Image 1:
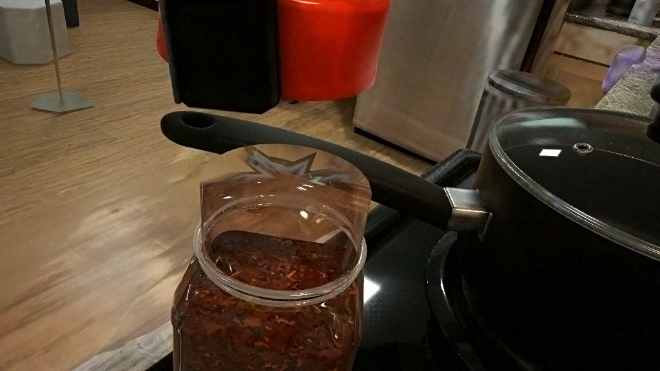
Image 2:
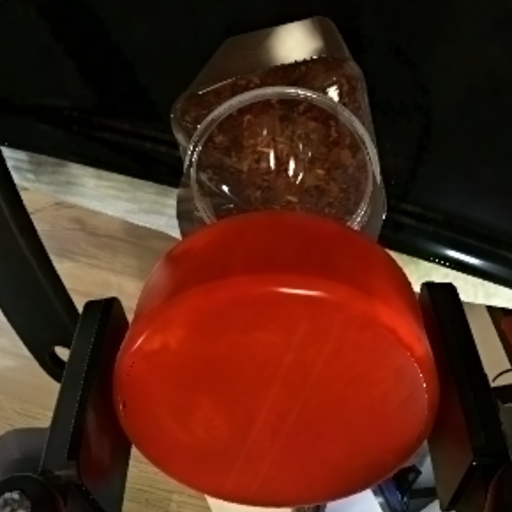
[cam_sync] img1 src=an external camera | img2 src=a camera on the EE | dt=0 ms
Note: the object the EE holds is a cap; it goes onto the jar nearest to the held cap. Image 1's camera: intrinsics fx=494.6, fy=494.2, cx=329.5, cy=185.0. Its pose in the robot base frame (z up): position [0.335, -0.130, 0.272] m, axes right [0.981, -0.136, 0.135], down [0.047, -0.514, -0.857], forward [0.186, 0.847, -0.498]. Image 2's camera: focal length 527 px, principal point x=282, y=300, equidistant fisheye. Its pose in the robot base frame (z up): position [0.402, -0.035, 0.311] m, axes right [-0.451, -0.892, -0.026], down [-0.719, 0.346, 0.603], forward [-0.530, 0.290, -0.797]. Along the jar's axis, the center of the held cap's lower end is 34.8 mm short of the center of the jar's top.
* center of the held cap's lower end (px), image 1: x=270, y=58
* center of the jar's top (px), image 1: x=288, y=180
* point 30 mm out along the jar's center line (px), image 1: x=298, y=82
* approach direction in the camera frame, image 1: [-0.13, 0.86, 0.50]
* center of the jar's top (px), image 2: x=278, y=217
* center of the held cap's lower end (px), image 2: x=277, y=340
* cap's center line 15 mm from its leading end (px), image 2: x=274, y=394
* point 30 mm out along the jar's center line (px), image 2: x=273, y=291
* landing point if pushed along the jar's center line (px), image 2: x=281, y=247
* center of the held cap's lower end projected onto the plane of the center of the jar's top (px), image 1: x=261, y=174

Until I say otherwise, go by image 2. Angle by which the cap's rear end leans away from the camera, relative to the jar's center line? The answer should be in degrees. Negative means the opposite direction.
-2

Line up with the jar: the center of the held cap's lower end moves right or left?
left

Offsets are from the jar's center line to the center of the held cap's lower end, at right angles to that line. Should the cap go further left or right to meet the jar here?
left

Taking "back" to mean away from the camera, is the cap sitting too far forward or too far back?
too far back

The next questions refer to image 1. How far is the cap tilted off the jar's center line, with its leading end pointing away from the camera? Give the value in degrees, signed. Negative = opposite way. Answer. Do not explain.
1

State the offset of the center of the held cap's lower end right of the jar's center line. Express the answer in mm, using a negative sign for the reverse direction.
-8.0

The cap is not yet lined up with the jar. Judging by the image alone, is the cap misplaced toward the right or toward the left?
Toward the left
